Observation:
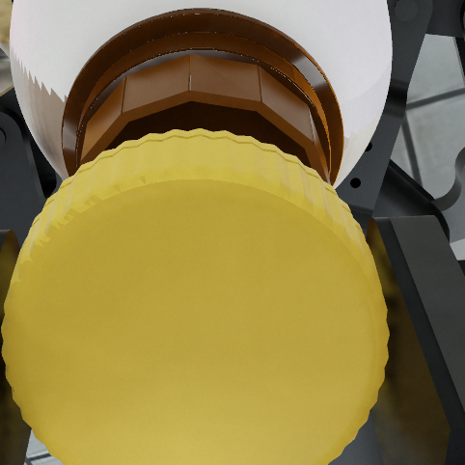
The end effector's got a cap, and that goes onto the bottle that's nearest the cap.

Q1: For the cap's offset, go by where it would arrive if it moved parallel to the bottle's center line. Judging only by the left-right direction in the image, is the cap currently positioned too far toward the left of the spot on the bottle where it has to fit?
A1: Yes

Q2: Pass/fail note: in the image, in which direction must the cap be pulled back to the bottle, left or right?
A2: Right

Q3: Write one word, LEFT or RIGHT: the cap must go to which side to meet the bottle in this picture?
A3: RIGHT

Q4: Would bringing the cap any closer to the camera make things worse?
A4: Yes

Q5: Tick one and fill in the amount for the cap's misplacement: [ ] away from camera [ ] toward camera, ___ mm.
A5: Toward camera, 3.2 mm

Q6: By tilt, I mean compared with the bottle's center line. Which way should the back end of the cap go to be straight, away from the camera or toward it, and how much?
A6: Away from the camera, 16 degrees.

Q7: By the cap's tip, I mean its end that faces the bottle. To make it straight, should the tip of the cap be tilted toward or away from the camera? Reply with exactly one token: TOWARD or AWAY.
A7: TOWARD

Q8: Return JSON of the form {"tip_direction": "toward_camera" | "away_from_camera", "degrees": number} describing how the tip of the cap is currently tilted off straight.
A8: {"tip_direction": "away_from_camera", "degrees": 16}
